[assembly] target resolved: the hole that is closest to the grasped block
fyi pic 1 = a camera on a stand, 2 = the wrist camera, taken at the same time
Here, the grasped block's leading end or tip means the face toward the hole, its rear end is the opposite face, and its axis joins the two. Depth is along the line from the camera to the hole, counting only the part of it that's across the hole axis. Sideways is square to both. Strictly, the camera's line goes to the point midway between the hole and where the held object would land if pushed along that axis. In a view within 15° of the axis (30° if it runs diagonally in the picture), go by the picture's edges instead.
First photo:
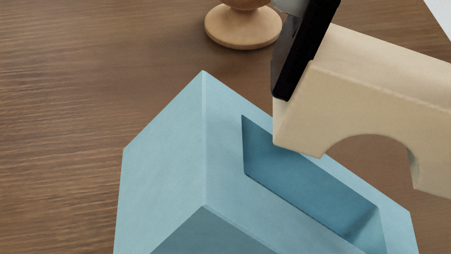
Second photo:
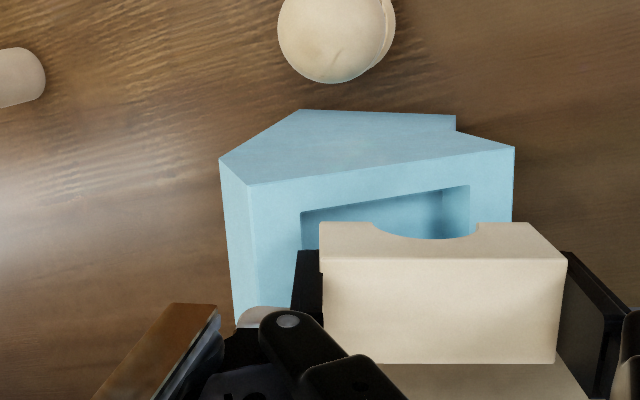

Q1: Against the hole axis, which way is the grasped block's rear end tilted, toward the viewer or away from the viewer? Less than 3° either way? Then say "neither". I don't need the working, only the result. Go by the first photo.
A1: toward
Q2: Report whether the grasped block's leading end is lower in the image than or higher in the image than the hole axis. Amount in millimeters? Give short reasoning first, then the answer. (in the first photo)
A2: Leading end at (364, 146), hole at (315, 191)
Gap along the axis ≈ 23.1 mm
Pushed straight in, it lands at (312, 190)
Its miss has a component of 2.8 px toward the top of the picture
Scale that way ≈ 3.17 px/mm
Offset = 2.8 / 3.17 = 0.9 mm
Answer: higher, 0.9 mm
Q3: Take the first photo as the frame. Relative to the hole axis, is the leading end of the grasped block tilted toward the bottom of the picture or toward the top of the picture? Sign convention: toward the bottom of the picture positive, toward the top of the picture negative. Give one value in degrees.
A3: +17
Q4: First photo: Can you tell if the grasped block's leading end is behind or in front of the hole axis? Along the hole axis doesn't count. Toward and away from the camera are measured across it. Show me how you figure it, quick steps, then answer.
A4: The first photo: leading end at (364, 146), hole at (315, 191)
The second photo: leading end at (421, 267), hole at (390, 240)
Let g be the gap along the axis, d the offset away from the first photo's camera, and s the offset downward in the first photo
s ≈ -0.9 mm
In the first photo it looks 20.3 mm out along the axis: 0.9 g + 0.43 d = 20.3
In the second photo it looks 1.3 mm across the axis (down is positive): -0.99 d - 0.13 s = 1.3
Solving: g = 23.1 mm, d = -1.2 mm
Answer: in front
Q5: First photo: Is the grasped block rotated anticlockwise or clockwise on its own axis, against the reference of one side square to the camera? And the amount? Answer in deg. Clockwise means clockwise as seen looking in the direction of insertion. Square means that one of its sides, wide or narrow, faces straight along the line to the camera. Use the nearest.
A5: anticlockwise, 20°
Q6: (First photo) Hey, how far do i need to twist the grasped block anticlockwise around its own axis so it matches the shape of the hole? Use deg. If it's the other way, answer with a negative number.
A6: +3
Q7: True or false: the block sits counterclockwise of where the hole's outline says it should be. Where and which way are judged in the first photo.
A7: False.
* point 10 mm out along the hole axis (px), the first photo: (337, 172)
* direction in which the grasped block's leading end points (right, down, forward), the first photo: [-0.34, 0.76, 0.55]
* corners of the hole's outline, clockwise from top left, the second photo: (299, 212), (470, 184), (468, 265), (305, 300)
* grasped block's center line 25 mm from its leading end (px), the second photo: (437, 305)
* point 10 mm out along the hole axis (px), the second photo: (404, 250)
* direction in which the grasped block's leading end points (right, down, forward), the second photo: [0.00, -0.28, 0.96]
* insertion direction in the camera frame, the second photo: [-0.35, -0.25, 0.90]
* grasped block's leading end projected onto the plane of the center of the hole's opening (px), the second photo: (386, 243)
